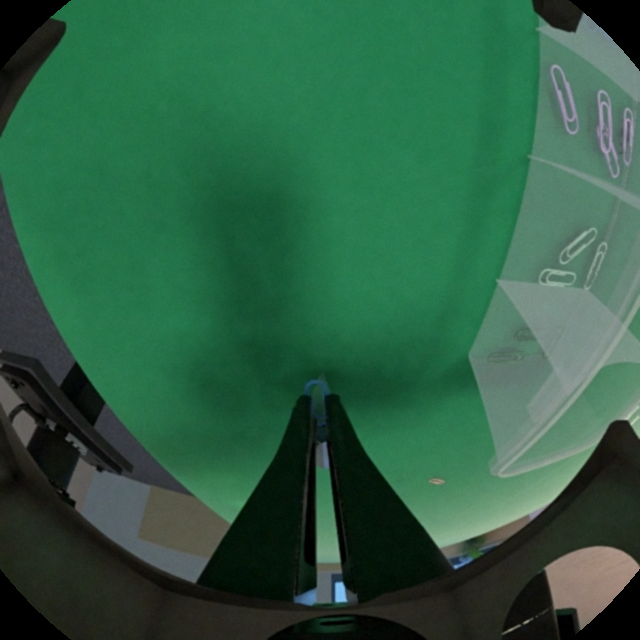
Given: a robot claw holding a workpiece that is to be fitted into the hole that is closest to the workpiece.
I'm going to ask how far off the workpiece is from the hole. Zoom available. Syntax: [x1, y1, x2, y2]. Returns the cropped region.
[270, 380, 370, 480]
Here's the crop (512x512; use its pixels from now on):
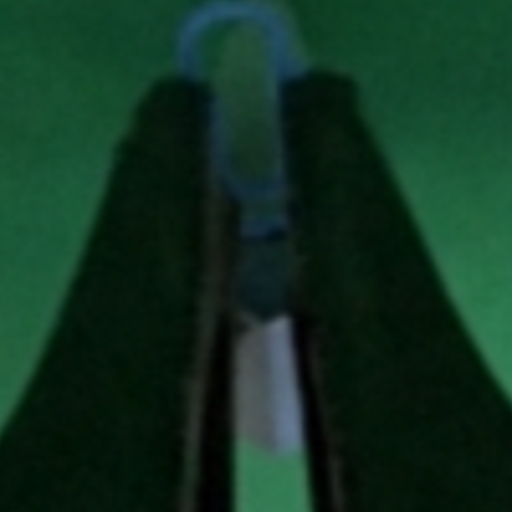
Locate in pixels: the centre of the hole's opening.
(266, 229)
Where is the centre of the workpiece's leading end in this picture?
(257, 231)
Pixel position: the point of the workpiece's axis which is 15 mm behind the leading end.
(248, 122)
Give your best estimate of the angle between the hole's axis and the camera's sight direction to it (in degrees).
30
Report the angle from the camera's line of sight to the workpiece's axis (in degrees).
32
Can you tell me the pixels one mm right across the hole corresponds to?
12.2
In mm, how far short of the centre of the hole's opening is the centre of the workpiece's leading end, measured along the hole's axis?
2.9 mm
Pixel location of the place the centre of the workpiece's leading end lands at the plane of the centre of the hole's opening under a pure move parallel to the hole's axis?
(259, 249)
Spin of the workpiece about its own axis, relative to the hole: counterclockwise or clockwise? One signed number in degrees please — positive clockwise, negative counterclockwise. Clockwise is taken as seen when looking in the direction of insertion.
-1
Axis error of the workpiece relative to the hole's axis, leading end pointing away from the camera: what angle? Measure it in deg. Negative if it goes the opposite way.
-2
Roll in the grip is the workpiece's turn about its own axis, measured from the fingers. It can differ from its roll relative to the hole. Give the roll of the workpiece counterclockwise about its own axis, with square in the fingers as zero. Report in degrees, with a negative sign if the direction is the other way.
-1
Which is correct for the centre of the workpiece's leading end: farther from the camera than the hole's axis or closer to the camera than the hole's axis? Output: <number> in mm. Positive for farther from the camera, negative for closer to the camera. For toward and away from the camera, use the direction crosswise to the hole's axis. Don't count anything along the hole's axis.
-1.8
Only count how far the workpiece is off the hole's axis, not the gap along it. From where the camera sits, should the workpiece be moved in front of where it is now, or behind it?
behind
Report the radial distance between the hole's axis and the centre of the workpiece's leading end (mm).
2.0
